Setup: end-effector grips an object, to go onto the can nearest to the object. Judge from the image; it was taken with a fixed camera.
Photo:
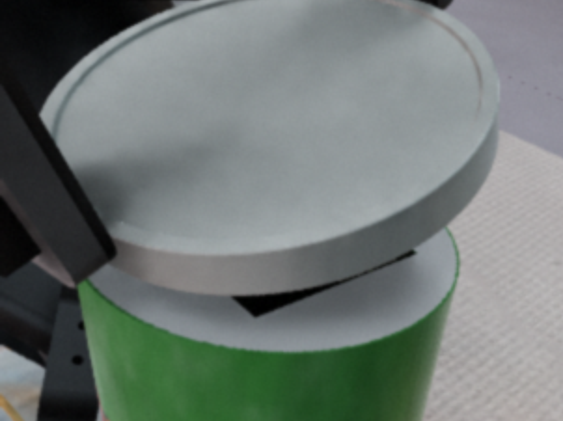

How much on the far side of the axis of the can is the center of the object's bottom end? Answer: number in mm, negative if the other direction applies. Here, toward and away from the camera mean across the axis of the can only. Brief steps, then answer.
Leading end at (285, 135), can at (280, 231)
Gap along the axis ≈ 18.9 mm
Pushed straight on, it lands at (282, 235)
Its miss has a component of 3.9 px to the near side
Scale that way ≈ 2.98 px/mm
Offset = 3.9 / 2.98 = 1.3 mm
So: -1.3
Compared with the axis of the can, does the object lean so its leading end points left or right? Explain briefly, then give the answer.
Leading end at (285, 135)
10 mm back along its center line: (269, 78)
If it were straight, that would be at (287, 73)
The difference has a component of 17.9 px left
At about 6.94 px/mm, that's 17.9 / 6.94 = 2.6 mm
Its top leans asin(2.6 / 10) = 15° that way, so its leading end points right
So: Right
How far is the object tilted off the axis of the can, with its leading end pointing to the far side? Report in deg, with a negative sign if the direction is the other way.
11
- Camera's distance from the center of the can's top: 13.0 cm
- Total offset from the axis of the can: 1.4 mm
